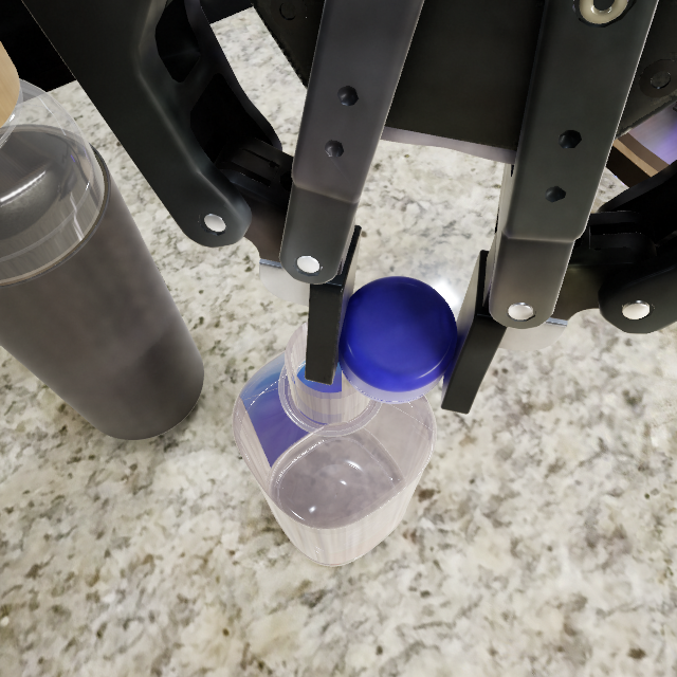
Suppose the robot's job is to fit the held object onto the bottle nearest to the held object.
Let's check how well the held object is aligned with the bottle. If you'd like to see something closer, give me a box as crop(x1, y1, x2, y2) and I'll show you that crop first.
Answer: crop(200, 170, 580, 550)
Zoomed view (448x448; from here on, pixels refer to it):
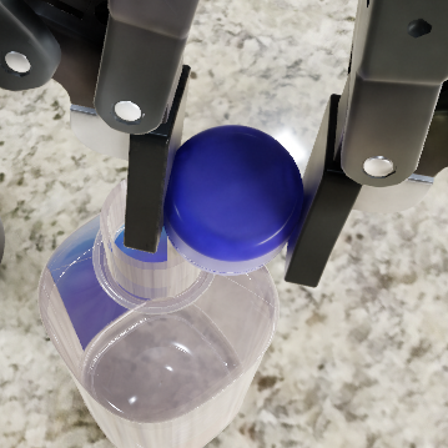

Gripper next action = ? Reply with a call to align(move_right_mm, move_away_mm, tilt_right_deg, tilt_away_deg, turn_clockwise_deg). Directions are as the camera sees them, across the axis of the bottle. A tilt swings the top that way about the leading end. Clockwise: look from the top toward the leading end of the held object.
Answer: align(-16.7, -1.4, 0, 13, 0)

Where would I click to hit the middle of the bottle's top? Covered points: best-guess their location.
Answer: [154, 219]

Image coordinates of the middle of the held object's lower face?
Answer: [227, 210]

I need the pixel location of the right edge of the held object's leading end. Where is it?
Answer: [294, 214]

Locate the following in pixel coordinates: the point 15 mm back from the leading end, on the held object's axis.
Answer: [232, 193]

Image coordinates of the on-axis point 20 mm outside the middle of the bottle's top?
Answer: [152, 178]

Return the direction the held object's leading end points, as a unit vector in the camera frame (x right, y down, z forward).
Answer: [0.03, 0.24, 0.97]

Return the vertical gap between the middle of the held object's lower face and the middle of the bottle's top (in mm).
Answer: 4 mm

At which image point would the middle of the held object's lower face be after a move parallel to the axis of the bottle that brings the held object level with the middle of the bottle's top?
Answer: [226, 217]
